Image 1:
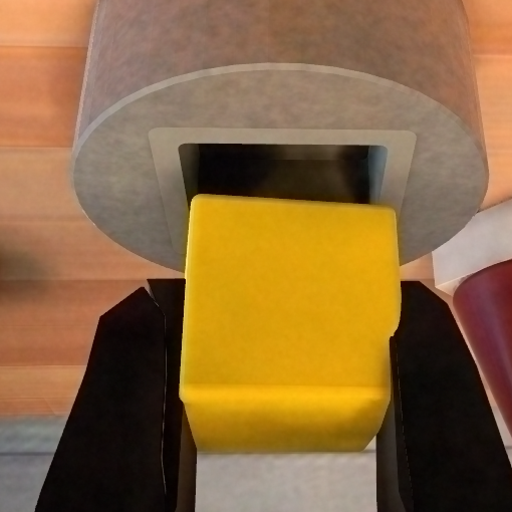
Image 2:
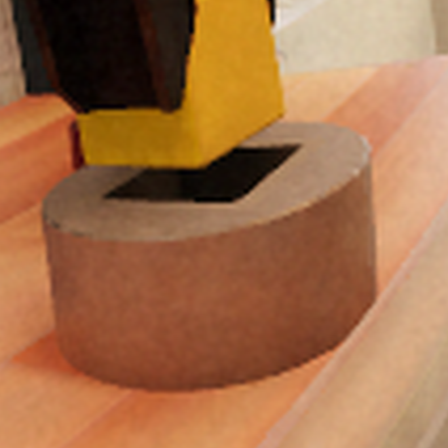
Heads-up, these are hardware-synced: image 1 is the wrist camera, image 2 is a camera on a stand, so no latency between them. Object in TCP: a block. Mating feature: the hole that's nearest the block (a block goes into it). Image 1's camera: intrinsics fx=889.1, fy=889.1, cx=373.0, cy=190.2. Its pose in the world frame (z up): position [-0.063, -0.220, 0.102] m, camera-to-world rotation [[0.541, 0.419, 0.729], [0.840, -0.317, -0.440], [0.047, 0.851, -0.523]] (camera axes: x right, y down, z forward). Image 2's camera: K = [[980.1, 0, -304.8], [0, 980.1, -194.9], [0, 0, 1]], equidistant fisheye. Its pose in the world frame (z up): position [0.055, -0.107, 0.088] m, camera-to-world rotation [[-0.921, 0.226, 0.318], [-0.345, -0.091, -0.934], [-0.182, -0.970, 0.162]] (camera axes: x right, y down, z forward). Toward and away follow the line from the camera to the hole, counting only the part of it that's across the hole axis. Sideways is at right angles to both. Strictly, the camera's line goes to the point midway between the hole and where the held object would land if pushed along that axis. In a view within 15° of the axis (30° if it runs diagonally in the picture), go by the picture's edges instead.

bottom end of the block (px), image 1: x=283, y=242
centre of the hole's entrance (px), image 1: x=284, y=198
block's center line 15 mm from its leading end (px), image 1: x=283, y=332
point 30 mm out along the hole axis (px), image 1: x=282, y=381
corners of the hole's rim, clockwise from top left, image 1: x=176, y=142, x=389, y=145, x=371, y=243, x=194, y=243
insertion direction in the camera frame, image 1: [-0.05, -0.85, 0.52]
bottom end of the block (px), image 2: x=187, y=142
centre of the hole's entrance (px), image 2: x=204, y=173
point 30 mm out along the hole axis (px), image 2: x=182, y=21
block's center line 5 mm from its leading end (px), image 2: x=183, y=117
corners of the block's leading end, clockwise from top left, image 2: x=82, y=166, x=174, y=119, x=289, y=115, x=202, y=170
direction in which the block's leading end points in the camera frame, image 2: [0.20, 0.96, -0.18]
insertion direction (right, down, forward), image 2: [0.18, 0.97, -0.16]
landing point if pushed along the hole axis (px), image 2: x=191, y=173
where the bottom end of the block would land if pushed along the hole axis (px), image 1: x=284, y=208
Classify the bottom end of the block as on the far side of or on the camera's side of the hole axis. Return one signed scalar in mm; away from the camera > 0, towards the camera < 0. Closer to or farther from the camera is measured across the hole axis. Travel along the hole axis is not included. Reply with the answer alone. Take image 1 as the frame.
+3.0
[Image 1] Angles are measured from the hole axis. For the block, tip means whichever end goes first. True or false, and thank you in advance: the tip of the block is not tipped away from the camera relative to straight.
True
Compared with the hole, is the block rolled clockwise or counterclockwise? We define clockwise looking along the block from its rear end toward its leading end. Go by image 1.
clockwise
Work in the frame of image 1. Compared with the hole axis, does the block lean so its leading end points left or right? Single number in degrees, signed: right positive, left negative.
0
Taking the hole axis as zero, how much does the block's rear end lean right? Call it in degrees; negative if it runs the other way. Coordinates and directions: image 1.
0
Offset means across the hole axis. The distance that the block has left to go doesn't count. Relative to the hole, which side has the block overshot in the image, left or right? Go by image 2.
Left
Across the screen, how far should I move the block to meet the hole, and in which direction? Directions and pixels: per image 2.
2.5 mm to the right
